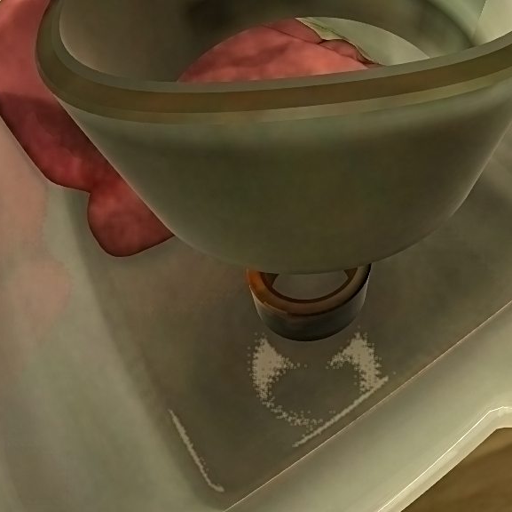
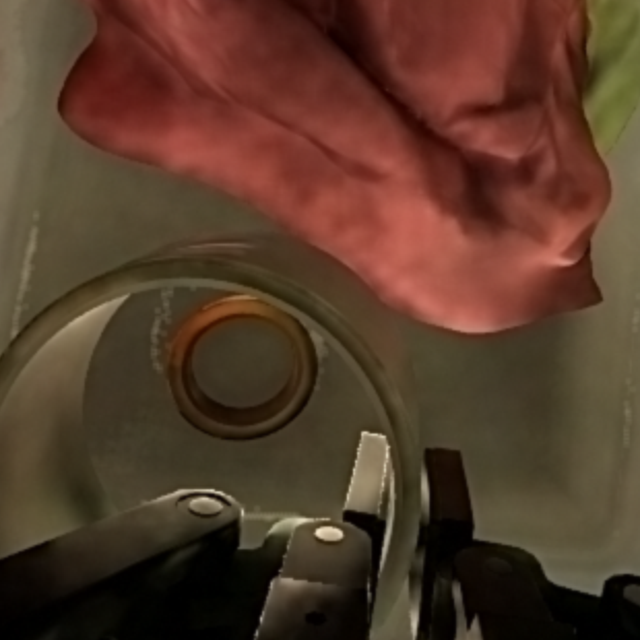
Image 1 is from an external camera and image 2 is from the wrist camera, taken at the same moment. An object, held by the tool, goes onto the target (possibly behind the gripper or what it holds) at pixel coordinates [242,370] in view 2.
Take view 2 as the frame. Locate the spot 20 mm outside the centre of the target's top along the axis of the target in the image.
(242,379)

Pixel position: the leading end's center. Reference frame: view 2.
(239,410)

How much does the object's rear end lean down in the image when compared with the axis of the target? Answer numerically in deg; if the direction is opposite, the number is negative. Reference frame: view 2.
9

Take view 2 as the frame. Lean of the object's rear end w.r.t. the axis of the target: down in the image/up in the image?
Down

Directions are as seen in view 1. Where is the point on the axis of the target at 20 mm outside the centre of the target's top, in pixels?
(308,226)

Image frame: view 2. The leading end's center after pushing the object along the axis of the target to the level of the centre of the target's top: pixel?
(241,371)

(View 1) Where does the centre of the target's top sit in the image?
(309,260)

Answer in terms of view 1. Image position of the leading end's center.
(305,105)

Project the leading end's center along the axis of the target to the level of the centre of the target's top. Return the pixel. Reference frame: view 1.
(309,261)

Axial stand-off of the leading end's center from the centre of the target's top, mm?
67 mm

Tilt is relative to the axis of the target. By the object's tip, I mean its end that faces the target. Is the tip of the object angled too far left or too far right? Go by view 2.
Too far right

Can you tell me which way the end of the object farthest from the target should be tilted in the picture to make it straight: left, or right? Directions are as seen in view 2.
Right

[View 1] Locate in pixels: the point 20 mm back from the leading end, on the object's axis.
(300,42)

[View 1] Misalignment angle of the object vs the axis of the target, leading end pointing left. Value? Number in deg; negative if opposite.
-3

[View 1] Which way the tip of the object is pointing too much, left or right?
It points too much to the right.
